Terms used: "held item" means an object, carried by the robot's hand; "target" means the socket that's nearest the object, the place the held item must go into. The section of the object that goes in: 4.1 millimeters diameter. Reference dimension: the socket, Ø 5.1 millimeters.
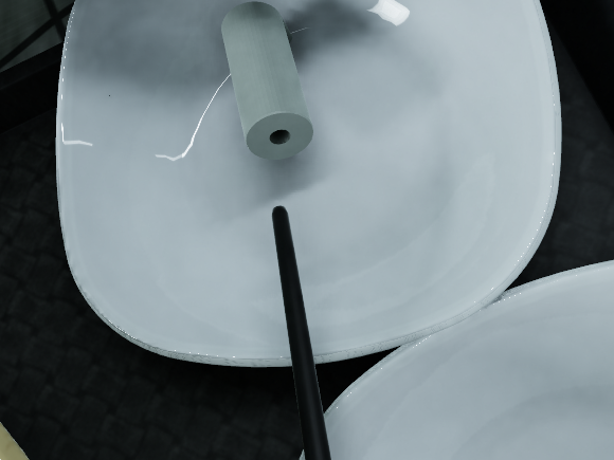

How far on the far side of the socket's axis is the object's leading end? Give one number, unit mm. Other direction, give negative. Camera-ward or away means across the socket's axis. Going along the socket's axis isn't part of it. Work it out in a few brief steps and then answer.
Leading end at (278, 207), socket at (280, 137)
Gap along the axis ≈ 20.7 mm
Pushed straight in, it lands at (263, 140)
Its miss has a component of 0.8 px nearer to the camera
Scale that way ≈ 2.78 px/mm
Offset = 0.8 / 2.78 = 0.3 mm
Answer: -0.3
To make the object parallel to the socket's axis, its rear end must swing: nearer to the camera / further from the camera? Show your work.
Leading end at (278, 207)
30 mm back along its center line: (297, 328)
If it were straight, that would be at (305, 323)
The difference has a component of 3.3 px further from the camera
At about 2.23 px/mm, that's 3.3 / 2.23 = 1.5 mm
Its rear end leans asin(1.5 / 30) = 3° that way, so its leading end points nearer to the camera
Answer: Nearer
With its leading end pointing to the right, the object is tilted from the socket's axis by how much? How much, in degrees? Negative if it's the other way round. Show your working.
Leading end at (278, 207)
30 mm back along its center line: (297, 328)
If it were straight, that would be at (305, 323)
The difference has a component of 9.1 px to the left
At about 4.91 px/mm, that's 9.1 / 4.91 = 1.9 mm
Its rear end leans asin(1.9 / 30) = 4° that way, so its leading end points to the right
Answer: 4
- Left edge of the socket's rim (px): (269, 139)
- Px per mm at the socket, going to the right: 4.2
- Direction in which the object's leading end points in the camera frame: [-0.19, -0.85, 0.50]
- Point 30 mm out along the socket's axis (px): (305, 237)
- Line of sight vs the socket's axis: 49°
